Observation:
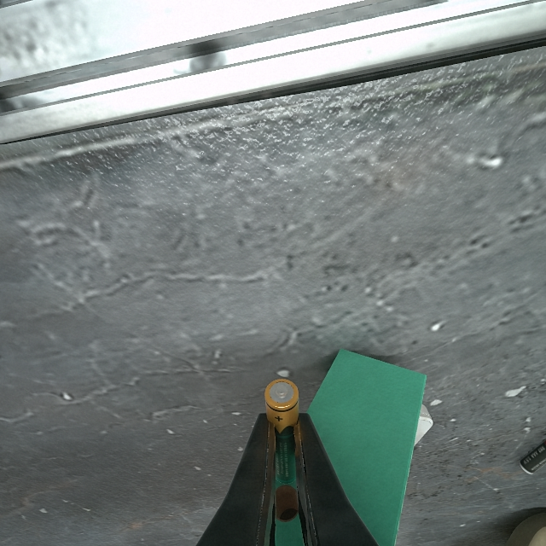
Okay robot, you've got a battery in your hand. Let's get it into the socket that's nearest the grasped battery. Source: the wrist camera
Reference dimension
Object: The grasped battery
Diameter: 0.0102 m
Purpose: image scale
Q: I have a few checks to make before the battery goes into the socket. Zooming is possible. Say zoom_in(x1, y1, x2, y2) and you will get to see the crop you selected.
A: zoom_in(200, 396, 350, 546)
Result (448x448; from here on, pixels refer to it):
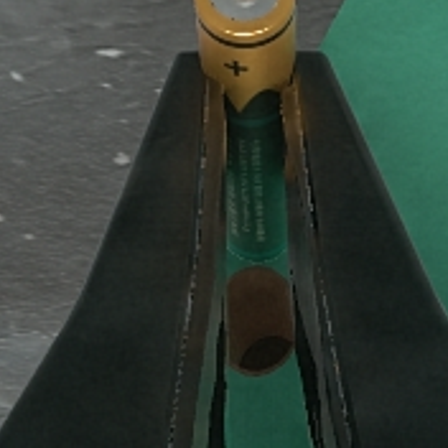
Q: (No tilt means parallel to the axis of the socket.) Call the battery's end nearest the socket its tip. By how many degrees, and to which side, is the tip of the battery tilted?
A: 5.4° to the left
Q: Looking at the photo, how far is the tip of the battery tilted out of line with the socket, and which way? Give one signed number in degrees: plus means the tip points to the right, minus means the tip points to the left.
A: -5.4°
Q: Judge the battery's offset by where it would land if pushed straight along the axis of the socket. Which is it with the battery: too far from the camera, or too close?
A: Too far from the camera, 3.4 mm.
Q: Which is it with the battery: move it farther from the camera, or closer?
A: Move it closer to the camera, 3.4 mm.
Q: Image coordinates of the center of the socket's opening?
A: [255, 318]
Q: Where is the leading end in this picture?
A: [257, 219]
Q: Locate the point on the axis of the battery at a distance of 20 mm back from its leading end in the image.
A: [252, 125]
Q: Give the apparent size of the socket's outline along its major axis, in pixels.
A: 101 px
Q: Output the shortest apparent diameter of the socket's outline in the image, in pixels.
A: 82 px
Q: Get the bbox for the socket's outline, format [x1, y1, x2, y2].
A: [215, 270, 296, 370]
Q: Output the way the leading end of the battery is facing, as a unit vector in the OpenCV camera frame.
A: [0.05, 0.88, 0.48]
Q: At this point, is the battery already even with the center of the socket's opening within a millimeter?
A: No
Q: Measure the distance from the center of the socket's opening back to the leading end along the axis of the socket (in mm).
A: 15.7 mm
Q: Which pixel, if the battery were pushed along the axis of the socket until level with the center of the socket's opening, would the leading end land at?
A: [271, 280]
